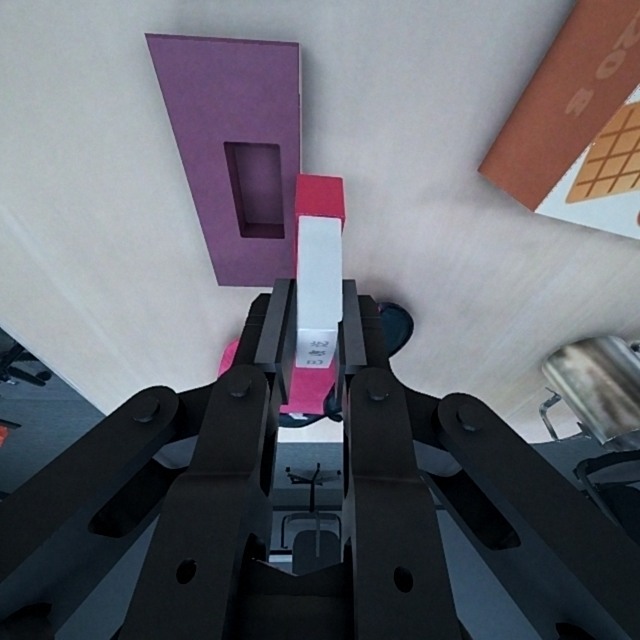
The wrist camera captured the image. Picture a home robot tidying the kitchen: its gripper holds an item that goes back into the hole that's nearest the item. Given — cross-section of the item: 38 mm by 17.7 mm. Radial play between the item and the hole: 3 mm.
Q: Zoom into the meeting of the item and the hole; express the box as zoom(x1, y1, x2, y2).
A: zoom(220, 130, 520, 430)
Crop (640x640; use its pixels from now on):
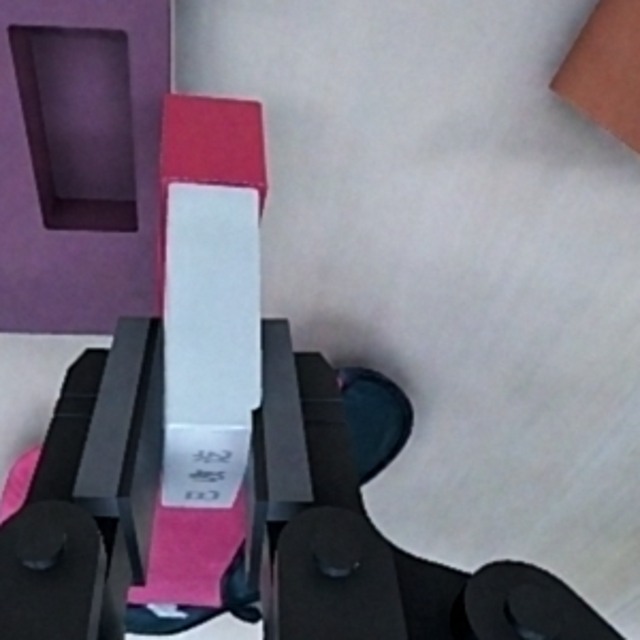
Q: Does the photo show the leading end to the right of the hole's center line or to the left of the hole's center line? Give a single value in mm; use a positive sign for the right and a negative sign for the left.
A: 27.5
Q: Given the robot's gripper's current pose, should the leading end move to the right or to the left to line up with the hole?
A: left
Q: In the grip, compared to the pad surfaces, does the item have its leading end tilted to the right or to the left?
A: left
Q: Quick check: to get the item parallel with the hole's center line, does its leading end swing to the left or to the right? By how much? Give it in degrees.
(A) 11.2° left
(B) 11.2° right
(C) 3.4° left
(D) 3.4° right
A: D
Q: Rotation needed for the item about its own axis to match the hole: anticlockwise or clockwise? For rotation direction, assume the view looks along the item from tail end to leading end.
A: anticlockwise
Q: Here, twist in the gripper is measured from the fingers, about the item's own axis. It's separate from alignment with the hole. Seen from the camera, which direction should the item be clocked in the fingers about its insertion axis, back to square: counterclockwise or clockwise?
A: counterclockwise
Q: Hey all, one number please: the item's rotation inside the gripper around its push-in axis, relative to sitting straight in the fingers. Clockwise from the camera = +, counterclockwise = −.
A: 5.8°
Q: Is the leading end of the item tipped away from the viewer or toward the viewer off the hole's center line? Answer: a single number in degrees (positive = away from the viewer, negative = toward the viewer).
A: -15.3
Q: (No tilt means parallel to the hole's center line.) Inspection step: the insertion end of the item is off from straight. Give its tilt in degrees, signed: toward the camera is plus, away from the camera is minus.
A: 15.3°
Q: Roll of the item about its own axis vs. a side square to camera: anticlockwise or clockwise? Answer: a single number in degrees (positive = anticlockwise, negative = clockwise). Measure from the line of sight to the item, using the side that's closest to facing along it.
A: -4.6
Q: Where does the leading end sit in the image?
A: (205, 182)
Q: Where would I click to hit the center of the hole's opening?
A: (80, 141)
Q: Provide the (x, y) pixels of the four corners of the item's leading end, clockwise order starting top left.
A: (164, 91), (263, 100), (235, 250), (161, 245)
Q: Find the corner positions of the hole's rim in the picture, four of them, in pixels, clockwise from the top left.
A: (5, 24), (127, 29), (138, 232), (44, 229)
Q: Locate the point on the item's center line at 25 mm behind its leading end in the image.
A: (205, 275)
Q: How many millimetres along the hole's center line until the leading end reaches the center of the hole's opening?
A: 15.8 mm
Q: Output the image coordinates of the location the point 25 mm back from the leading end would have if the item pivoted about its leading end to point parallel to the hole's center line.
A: (206, 245)
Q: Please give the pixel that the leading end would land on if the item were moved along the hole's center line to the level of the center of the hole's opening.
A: (205, 151)
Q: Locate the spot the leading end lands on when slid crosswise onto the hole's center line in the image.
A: (69, 172)
